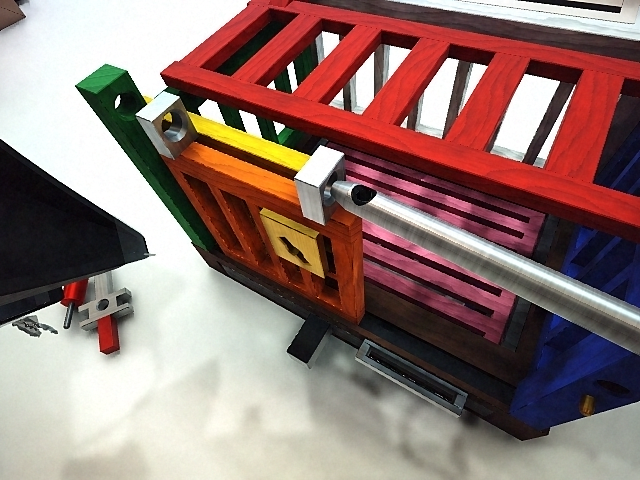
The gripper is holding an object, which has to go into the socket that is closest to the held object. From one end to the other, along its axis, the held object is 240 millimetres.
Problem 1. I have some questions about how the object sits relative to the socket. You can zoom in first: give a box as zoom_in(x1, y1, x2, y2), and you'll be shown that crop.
zoom_in(290, 120, 430, 260)
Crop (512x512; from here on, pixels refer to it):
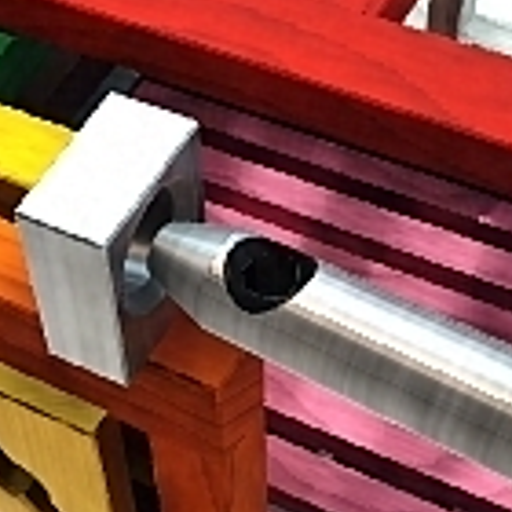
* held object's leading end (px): [162, 248]
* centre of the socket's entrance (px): [159, 246]
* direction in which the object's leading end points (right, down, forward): [-0.78, -0.44, 0.45]
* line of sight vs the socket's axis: 67°
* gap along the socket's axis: 0.0013 m
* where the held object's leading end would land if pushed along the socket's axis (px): [147, 242]
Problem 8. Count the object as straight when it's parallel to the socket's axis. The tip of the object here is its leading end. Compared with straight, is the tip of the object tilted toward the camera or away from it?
The tip is tilted 6° away from the camera.
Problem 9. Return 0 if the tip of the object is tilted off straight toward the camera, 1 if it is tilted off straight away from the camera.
1
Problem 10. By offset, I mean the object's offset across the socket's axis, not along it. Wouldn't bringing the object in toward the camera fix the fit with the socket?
No
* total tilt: 7°
